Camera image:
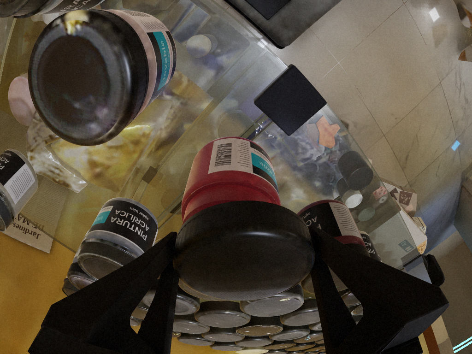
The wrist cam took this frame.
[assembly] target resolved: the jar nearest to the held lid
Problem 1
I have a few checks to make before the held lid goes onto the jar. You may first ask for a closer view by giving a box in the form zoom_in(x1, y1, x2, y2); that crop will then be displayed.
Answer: zoom_in(120, 120, 350, 350)
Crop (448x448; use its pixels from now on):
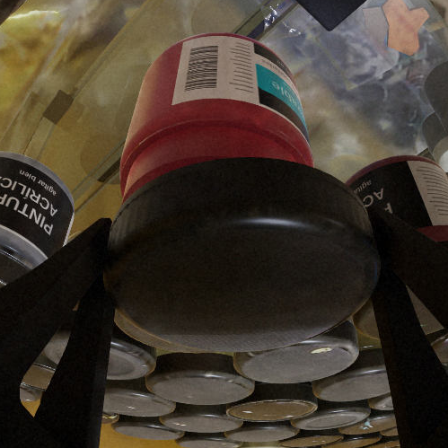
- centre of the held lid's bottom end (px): (241, 254)
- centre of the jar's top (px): (215, 226)
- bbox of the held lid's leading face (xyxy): [110, 157, 370, 314]
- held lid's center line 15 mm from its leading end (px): (243, 302)
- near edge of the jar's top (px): (213, 155)
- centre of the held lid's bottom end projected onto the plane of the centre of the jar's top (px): (239, 196)
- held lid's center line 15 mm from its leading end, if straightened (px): (242, 303)
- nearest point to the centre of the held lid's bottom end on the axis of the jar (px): (213, 281)
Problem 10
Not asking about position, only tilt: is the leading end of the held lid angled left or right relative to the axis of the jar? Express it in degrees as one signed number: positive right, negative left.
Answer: -1
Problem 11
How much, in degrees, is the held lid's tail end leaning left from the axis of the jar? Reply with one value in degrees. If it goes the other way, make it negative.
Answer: -1
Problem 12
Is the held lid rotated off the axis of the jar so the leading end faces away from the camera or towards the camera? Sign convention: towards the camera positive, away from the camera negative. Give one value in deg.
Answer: -1
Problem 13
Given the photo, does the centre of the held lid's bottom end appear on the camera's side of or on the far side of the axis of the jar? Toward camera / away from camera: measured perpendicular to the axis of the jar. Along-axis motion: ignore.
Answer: camera's side
